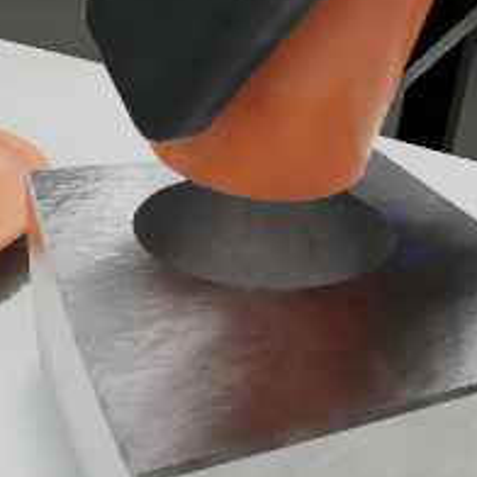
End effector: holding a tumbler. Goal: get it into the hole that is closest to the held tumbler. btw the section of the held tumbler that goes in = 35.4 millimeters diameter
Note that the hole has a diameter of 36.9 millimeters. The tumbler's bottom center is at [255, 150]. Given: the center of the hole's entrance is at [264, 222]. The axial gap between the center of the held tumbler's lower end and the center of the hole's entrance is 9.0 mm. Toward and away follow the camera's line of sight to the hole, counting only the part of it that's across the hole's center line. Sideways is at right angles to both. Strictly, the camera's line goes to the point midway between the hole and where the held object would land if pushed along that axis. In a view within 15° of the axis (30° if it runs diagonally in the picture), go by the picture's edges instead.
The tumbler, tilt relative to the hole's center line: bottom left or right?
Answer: left
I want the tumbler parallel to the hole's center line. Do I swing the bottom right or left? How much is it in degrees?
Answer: right, 4°
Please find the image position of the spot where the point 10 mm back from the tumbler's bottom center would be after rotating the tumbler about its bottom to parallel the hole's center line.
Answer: [264, 77]
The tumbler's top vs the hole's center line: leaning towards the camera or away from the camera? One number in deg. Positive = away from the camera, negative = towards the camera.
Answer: -4
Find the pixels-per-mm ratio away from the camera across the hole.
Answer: 3.0
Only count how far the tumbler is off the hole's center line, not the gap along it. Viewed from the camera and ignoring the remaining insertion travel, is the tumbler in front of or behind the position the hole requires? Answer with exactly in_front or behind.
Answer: behind
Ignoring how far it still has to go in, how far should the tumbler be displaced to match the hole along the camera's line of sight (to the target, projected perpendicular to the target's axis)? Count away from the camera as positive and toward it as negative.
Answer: -2.9 mm
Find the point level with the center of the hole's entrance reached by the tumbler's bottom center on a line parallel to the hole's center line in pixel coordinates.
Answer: [250, 213]
